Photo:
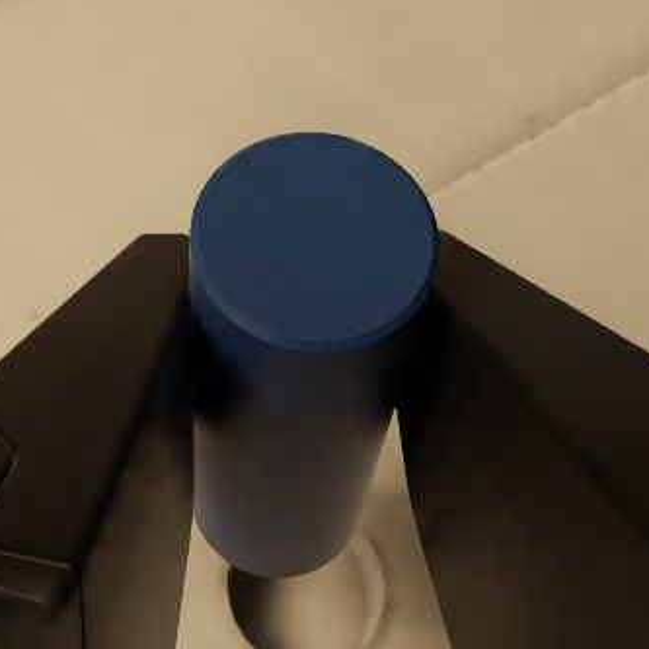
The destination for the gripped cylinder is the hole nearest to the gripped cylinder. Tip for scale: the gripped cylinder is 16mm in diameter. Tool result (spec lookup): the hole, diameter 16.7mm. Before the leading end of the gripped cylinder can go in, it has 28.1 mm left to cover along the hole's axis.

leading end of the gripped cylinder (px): [276, 491]
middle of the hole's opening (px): [305, 586]
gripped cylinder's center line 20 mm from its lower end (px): [288, 408]
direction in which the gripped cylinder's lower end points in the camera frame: [-0.01, 0.57, 0.82]
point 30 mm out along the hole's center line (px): [333, 545]
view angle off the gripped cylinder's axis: 19°
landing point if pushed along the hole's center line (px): [259, 537]
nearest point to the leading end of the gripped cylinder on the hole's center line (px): [331, 548]
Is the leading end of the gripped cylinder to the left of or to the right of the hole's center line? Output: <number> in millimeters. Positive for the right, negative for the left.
-5
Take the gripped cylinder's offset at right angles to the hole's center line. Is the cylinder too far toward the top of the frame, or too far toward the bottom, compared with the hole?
Too far toward the top
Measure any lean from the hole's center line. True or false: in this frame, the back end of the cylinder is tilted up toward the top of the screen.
True
